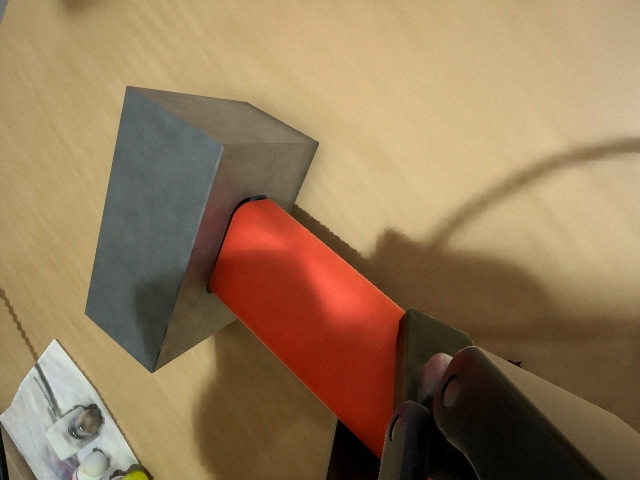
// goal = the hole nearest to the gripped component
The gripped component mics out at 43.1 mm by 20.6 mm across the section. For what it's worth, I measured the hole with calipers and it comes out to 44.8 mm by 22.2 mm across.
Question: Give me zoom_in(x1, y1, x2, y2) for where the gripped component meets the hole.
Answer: zoom_in(150, 190, 440, 480)
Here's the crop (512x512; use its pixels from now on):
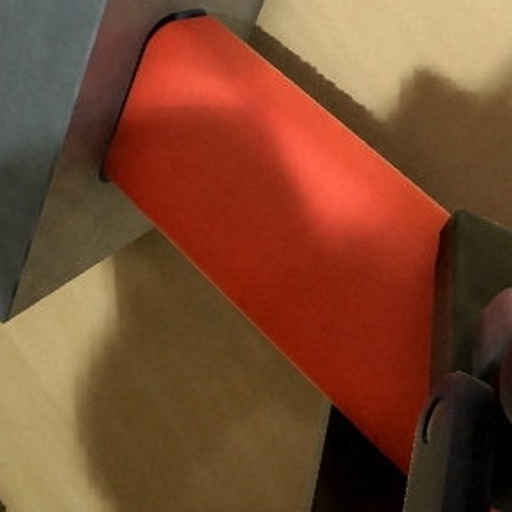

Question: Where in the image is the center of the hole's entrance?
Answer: [153, 97]

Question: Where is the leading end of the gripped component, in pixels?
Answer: [159, 98]

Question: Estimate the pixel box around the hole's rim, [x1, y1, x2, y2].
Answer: [98, 7, 207, 182]

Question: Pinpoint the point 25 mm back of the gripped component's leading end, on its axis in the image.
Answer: [236, 169]

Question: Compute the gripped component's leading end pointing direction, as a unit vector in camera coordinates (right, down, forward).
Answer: [-0.72, -0.58, 0.38]

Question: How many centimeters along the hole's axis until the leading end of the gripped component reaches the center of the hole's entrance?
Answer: 0.22 cm

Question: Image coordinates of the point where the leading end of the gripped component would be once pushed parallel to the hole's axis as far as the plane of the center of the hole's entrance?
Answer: [151, 93]

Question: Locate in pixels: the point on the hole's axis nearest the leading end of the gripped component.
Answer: [160, 102]

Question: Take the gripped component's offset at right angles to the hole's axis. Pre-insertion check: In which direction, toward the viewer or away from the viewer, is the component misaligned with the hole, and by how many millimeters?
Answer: Toward the viewer, 1.8 mm

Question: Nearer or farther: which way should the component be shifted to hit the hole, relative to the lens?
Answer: Farther

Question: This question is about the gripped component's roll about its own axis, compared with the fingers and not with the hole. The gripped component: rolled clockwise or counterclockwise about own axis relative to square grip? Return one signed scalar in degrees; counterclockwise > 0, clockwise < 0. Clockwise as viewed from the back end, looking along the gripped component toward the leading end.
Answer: 1.1

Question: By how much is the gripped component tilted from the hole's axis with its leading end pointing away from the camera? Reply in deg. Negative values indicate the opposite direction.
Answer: 5.5

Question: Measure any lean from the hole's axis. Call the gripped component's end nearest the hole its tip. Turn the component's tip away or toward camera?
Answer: toward
